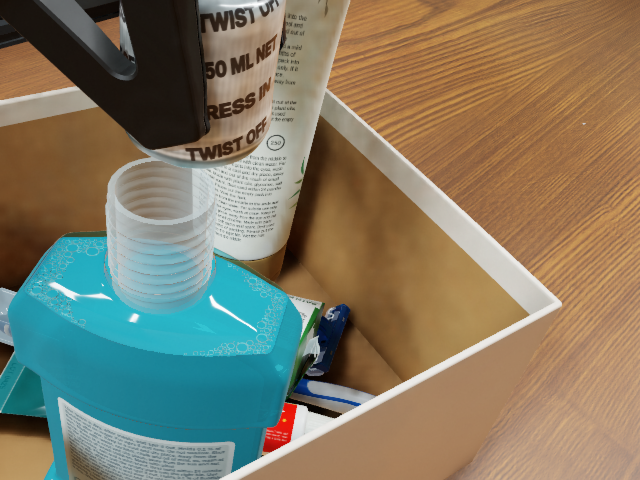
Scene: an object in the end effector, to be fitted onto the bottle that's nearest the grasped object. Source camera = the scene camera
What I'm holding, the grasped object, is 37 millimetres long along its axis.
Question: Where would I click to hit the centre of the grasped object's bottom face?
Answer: [194, 127]

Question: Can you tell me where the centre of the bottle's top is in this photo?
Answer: [162, 189]

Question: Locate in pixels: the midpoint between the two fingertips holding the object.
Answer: [219, 89]

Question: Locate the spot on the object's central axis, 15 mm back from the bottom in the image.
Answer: [199, 68]

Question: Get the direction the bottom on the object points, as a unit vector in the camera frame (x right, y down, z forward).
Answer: [-0.18, 0.71, 0.68]

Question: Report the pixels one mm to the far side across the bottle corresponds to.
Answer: 2.9

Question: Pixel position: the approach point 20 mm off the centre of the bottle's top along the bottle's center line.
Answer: [163, 113]

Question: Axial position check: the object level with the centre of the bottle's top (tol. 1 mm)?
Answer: no

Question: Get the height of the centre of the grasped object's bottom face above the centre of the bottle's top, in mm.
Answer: 11.3

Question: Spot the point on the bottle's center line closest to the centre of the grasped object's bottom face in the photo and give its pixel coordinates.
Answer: [162, 147]

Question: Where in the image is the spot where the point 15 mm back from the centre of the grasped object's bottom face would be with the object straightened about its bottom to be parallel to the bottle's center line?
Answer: [197, 67]

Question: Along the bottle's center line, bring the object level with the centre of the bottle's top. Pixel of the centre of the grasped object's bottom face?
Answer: [192, 167]

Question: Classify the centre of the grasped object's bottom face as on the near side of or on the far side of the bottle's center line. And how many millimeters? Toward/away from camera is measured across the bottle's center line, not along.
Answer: 8.3 mm to the far side

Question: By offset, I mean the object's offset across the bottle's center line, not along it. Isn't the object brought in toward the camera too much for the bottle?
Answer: No

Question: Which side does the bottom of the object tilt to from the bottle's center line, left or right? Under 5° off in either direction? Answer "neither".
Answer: neither

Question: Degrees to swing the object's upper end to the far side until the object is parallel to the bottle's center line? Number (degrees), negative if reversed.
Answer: 1

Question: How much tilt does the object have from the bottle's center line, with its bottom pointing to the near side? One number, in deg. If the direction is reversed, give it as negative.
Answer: -1
